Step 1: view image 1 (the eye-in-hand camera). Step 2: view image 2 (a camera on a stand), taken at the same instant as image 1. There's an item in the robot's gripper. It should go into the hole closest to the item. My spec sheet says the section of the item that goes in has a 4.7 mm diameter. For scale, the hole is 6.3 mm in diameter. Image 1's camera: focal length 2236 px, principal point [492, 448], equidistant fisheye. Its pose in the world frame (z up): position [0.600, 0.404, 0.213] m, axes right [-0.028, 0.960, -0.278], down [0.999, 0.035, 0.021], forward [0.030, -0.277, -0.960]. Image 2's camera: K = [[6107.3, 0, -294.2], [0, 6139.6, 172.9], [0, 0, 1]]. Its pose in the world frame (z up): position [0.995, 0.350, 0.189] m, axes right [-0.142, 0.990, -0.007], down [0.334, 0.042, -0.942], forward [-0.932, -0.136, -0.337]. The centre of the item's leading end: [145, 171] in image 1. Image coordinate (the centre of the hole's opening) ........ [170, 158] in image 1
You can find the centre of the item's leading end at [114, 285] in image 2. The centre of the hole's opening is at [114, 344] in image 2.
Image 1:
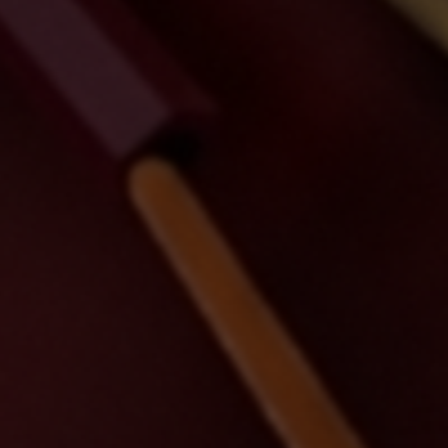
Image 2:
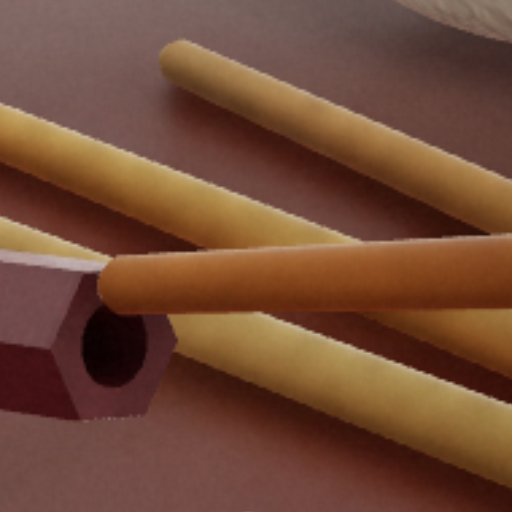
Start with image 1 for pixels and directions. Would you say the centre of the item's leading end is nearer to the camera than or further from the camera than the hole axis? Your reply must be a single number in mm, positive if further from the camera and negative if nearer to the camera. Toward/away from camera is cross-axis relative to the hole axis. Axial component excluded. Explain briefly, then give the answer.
Image 1: leading end at [145, 171], hole at [170, 158]
Image 2: leading end at [114, 285], hole at [114, 344]
Let g be the gap along the axis, d the offset away from image 1's camera, and s the offset to the right in image 1
s ≈ -2.4 mm
In image 1 it looks -0.6 mm out along the axis: 0.84 g + 0.54 d = -0.6
In image 2 it looks -4.2 mm across the axis (down is positive): 1.0 d - 0.07 s = -4.2
Solving: g = 2.1 mm, d = -4.4 mm
Final answer: -4.4
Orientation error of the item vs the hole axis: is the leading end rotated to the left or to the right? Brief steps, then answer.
Leading end at [145, 171]
30 mm back along its center line: [303, 413]
If it were straight, that would be at [342, 404]
The difference has a component of 35.8 px to the left
At about 12.14 px/mm, that's 35.8 / 12.14 = 2.9 mm
Its tail end leans asin(2.9 / 30) = 6° that way, so its leading end points to the right
Final answer: right
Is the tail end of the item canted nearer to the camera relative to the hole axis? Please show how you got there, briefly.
If it were straight, the item would be seen about 57° from end-on
It's seen about 52° from end-on
Its tail end leans 57 - 52 = 5° nearer to the camera, so its leading end points further from the camera
Final answer: yes
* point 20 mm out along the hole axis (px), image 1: [296, 305]
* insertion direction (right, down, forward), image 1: [-0.61, -0.70, 0.37]
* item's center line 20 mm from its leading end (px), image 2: [284, 279]
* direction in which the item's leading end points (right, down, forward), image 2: [-0.54, 0.04, 0.84]
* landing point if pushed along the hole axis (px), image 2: [94, 283]
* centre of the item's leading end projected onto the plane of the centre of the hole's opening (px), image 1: [132, 156]
